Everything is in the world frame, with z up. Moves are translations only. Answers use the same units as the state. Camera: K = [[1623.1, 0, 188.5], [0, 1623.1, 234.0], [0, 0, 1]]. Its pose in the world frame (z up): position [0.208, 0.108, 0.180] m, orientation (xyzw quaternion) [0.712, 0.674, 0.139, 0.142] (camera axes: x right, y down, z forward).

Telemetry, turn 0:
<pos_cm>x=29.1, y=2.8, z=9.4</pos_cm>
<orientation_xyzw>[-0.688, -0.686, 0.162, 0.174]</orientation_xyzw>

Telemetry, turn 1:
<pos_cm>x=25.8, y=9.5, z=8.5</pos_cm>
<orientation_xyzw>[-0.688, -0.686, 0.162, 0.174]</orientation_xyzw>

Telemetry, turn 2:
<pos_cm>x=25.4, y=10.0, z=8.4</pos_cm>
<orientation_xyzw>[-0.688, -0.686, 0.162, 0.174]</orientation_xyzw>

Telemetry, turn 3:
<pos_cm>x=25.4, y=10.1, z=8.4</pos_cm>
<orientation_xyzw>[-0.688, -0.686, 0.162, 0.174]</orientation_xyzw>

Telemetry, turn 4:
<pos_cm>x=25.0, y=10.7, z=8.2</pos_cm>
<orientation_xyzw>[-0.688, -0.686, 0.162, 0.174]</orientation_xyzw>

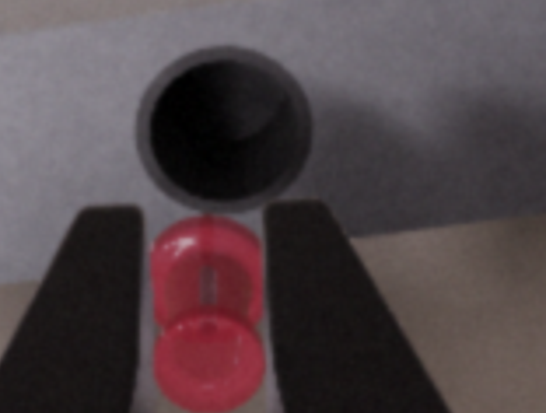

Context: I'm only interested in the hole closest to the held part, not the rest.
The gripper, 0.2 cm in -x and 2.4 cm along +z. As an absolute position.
x=24.8, y=10.7, z=10.6

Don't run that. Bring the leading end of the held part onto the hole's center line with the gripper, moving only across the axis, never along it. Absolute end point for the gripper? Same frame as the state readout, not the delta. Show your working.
Now at x=25.0, y=10.7, z=8.2
Move by x=-0.1, y=0.2, z=0.0
x: 25.0 - 0.1 = 24.9
y: 10.7 + 0.2 = 10.9
z: 8.2 + 0.0 = 8.2
So: x=24.9, y=10.9, z=8.2

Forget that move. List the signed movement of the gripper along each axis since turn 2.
x=-0.4, y=0.7, z=-0.2
